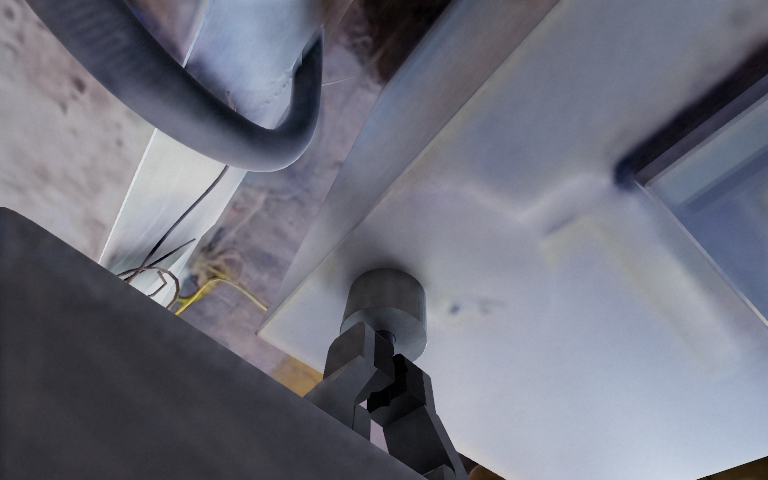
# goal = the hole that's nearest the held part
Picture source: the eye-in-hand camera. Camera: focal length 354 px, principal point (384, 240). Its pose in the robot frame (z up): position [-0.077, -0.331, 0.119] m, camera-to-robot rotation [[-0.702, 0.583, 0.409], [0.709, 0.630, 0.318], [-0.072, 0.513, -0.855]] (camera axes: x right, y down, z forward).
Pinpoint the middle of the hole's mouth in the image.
(383, 339)

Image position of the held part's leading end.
(383, 338)

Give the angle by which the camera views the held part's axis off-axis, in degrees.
46°

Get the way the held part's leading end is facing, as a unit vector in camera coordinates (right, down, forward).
[0.04, -0.50, 0.87]

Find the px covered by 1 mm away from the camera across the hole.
1.9

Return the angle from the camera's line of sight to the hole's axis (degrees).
47°

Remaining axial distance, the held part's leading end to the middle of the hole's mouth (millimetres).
1 mm

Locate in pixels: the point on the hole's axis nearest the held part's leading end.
(382, 341)

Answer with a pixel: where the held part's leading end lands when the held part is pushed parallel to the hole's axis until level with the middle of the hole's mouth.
(384, 336)

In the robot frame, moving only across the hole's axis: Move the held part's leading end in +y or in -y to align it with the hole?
+y

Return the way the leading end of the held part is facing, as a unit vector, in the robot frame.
[0.04, -0.01, -1.00]

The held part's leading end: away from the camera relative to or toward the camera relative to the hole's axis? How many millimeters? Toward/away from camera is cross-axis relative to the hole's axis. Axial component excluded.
Toward, 2 mm

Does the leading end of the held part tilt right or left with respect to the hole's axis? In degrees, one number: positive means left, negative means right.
2

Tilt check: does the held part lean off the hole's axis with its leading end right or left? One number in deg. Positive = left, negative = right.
2

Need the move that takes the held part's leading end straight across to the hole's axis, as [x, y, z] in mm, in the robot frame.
[1.4, 0.9, 0.0]
